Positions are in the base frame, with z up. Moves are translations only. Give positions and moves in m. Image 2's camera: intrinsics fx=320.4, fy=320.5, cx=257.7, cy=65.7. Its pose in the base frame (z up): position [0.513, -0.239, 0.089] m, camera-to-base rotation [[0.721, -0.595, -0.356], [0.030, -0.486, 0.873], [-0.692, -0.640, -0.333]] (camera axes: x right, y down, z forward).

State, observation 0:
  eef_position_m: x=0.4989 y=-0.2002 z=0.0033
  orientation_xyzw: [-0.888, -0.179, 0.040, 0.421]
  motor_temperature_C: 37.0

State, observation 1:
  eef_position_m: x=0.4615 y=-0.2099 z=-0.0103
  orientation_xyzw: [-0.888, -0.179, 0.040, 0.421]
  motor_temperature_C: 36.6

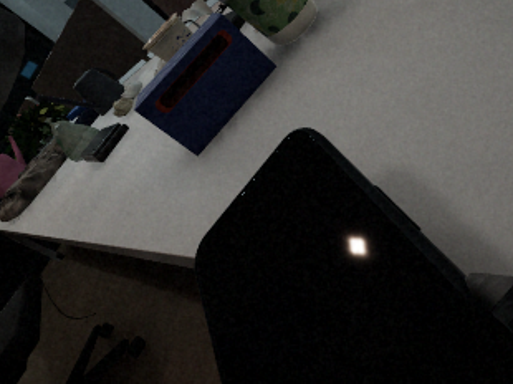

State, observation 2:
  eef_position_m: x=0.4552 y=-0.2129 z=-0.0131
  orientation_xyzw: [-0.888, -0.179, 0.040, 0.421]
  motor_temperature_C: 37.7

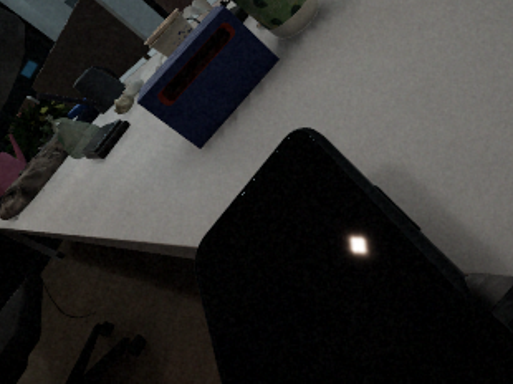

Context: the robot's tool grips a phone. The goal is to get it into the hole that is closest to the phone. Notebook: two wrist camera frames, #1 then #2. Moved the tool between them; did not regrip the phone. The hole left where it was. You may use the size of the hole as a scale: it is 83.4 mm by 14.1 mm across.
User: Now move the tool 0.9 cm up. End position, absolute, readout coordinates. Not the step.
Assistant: x=0.4552 y=-0.2129 z=-0.0041
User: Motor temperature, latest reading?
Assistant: 37.7 C
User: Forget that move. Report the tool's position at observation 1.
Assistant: x=0.4615 y=-0.2099 z=-0.0103
